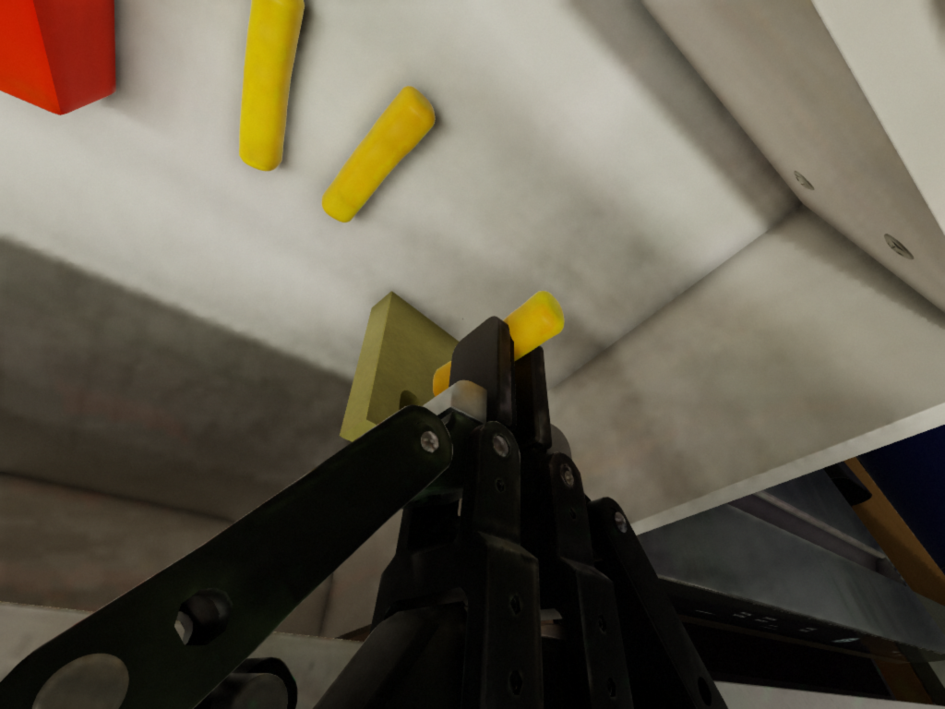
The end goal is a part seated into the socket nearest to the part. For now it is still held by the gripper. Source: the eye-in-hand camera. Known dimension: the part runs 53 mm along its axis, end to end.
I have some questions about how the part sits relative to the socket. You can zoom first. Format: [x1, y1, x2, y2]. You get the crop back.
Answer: [310, 250, 620, 560]
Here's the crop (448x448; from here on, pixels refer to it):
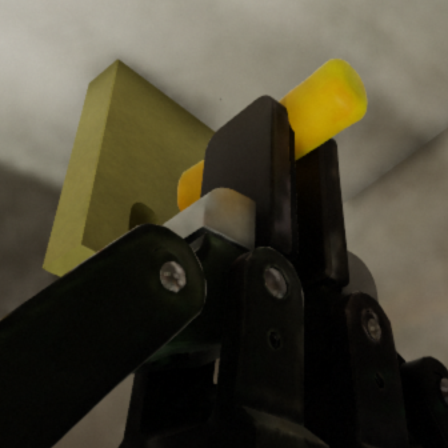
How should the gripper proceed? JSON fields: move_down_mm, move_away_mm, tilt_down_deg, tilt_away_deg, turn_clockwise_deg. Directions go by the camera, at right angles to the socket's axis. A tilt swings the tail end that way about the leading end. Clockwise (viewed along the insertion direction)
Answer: {"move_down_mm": 0.3, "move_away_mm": 9.5, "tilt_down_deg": 3, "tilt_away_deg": 5, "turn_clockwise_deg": 0}
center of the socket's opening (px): (145, 229)
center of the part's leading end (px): (187, 202)
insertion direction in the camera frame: [-0.74, 0.47, 0.48]
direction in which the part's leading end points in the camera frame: [-0.67, 0.50, 0.55]
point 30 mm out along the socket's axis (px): (222, 182)
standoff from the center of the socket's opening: 23.9 mm
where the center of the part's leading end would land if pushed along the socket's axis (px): (124, 240)
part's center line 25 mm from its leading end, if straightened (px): (264, 155)
